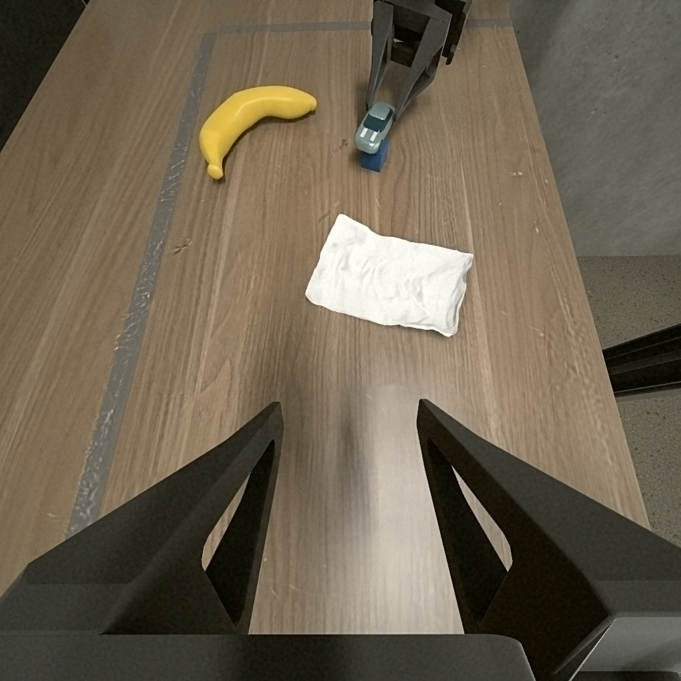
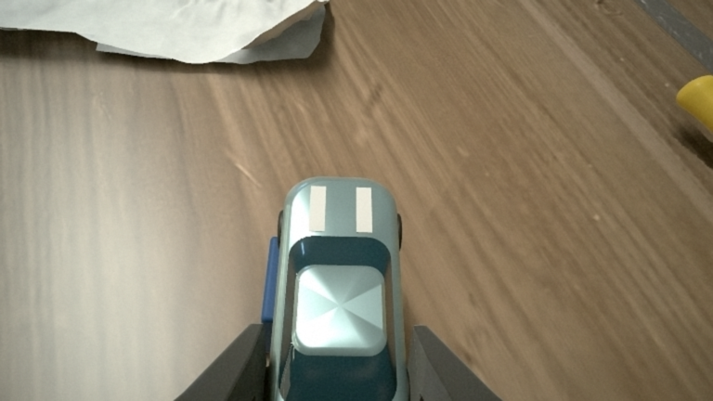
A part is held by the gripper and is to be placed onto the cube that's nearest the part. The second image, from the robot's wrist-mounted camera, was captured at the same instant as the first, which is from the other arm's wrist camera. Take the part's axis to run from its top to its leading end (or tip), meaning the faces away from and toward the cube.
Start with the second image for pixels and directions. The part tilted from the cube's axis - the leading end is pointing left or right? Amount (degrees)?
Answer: Right, 6°
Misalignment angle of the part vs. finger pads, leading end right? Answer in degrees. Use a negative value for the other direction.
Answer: 0
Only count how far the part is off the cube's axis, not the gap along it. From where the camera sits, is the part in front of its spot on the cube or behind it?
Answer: in front
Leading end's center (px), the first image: (374, 132)
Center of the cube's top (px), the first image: (375, 143)
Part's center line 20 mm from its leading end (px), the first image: (377, 115)
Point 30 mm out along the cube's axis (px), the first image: (378, 116)
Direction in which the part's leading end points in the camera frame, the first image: [-0.06, 0.28, 0.96]
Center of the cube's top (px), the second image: (313, 278)
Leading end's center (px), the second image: (337, 313)
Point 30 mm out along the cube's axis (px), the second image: (325, 219)
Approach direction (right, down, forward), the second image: [-0.16, 0.57, 0.81]
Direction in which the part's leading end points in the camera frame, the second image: [-0.06, 0.58, 0.82]
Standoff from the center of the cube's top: 3.5 mm
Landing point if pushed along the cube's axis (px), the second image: (336, 319)
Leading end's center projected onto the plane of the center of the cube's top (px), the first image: (374, 136)
